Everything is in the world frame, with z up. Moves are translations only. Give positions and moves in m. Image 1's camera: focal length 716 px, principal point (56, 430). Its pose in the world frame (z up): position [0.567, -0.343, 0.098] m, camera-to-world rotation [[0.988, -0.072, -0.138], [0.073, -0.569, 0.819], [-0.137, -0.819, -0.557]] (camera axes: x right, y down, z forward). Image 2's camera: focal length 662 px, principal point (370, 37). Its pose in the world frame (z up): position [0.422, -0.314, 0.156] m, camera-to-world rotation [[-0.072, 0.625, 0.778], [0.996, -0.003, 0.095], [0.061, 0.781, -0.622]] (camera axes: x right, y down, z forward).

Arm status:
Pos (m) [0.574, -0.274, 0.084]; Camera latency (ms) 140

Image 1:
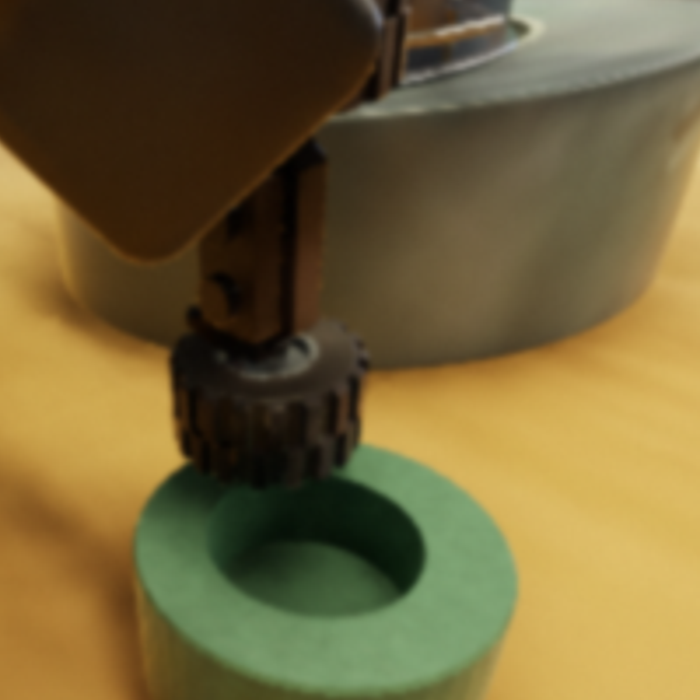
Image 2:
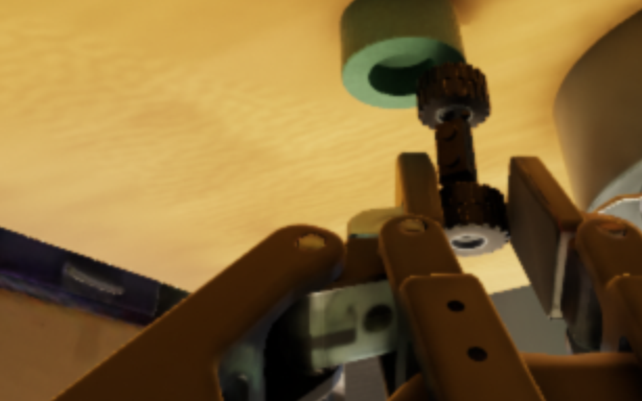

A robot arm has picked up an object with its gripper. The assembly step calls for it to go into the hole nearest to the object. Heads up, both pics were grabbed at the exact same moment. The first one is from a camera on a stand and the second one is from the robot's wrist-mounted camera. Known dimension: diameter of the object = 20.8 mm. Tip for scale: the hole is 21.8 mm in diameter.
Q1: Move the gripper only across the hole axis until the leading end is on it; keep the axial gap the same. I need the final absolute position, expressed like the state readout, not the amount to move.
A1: [0.577, -0.287, 0.084]
